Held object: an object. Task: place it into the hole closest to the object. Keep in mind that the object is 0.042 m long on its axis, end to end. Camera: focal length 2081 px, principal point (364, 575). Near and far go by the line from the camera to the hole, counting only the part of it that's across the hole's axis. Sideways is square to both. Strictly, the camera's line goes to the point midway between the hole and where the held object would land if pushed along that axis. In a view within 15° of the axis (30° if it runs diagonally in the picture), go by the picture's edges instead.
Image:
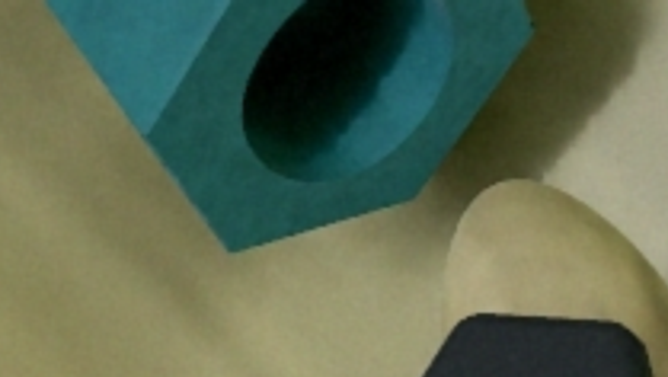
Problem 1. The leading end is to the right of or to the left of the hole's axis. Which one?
Right

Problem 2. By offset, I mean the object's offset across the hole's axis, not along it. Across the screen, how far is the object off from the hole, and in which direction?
4 mm to the right

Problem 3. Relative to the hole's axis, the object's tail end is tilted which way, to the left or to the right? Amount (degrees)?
Left, 17.8 degrees

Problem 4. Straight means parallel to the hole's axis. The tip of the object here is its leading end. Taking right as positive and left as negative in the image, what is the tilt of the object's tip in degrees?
17.8°

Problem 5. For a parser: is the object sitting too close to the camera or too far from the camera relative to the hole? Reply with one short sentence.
It is too close to the camera.

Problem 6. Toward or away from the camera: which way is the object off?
Toward the camera

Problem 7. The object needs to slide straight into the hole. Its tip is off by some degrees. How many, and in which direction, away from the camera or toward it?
16.6 degrees, toward the camera.

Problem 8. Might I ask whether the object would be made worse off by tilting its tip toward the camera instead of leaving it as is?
Yes
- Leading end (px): (498, 186)
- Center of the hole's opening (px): (348, 82)
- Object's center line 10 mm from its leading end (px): (540, 297)
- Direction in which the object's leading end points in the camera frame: [-0.33, -0.93, 0.15]
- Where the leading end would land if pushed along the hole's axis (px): (360, 19)
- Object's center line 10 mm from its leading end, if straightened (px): (564, 265)
